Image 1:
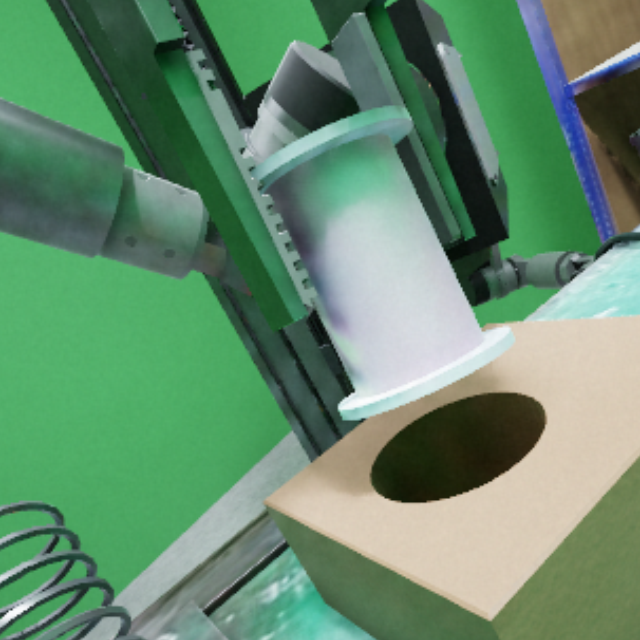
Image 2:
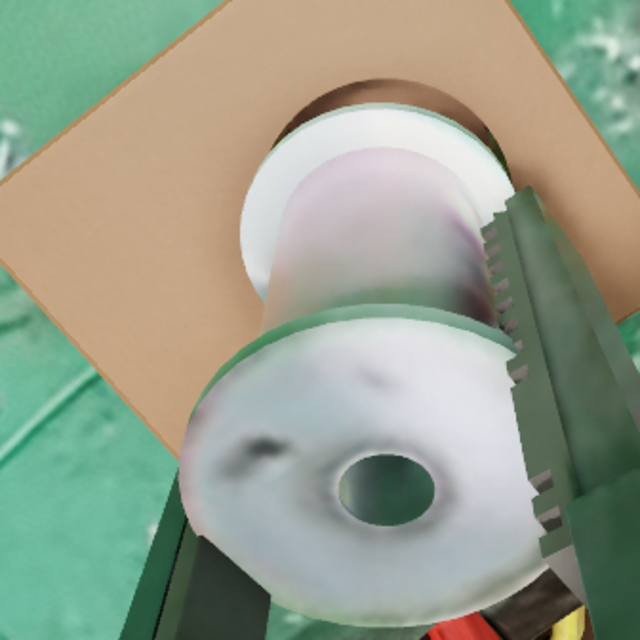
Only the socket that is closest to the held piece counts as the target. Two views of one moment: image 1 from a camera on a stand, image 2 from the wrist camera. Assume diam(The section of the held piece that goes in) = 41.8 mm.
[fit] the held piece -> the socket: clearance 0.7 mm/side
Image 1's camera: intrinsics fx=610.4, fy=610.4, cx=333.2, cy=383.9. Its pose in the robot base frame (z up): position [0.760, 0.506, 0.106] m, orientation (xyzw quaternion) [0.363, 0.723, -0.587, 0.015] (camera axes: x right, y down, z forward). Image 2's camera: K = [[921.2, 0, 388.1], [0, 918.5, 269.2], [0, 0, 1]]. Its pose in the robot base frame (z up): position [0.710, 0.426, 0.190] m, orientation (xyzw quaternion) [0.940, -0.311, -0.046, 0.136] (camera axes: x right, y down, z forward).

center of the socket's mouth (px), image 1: (453, 442)
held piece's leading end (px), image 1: (426, 377)
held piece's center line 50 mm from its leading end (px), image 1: (328, 172)
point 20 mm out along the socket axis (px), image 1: (419, 370)
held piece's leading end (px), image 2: (381, 235)
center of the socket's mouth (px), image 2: (386, 207)
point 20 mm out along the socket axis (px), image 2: (385, 237)
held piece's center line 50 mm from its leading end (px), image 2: (381, 456)
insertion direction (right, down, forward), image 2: [0.00, -0.28, 0.96]
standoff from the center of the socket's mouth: 17.6 mm
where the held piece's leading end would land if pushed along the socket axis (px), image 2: (382, 209)
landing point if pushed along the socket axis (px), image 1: (456, 441)
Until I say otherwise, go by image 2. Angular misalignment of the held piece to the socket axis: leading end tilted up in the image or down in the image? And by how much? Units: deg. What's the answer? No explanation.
up, 13°
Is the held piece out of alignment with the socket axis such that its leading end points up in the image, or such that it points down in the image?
up
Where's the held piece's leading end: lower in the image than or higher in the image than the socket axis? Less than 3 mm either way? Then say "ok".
ok
